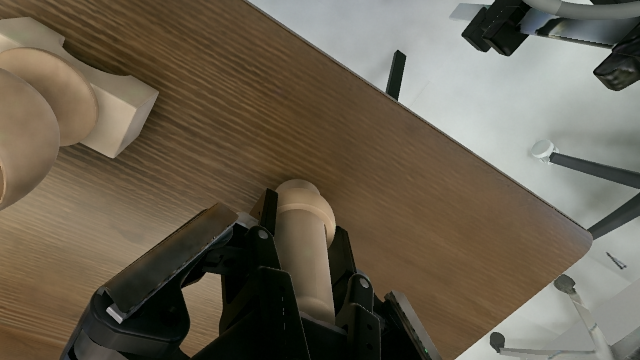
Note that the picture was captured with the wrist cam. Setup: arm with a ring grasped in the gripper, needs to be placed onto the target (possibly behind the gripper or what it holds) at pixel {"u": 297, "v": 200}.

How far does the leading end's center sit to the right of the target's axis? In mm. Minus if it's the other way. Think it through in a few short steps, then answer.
Leading end at (297, 217), target at (297, 200)
Gap along the axis ≈ 15.5 mm
Pushed straight on, it lands at (297, 202)
Its miss has a component of 0.1 px to the right
Scale that way ≈ 1.63 px/mm
Offset = 0.1 / 1.63 = 0.1 mm
=> 0.1
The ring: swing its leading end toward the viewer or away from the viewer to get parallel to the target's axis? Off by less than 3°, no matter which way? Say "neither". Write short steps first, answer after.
Leading end at (297, 217)
10 mm back along its center line: (297, 228)
If it were straight, that would be at (297, 227)
The difference has a component of 0.1 px away from the viewer
At about 1.46 px/mm, that's 0.1 / 1.46 = 0.1 mm
Its rear end leans asin(0.1 / 10) = 1° that way, so its leading end points toward the viewer
=> neither
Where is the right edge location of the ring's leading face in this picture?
(332, 217)
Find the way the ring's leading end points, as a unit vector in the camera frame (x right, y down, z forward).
[-0.05, -0.49, 0.87]
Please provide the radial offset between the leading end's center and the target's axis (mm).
1.9
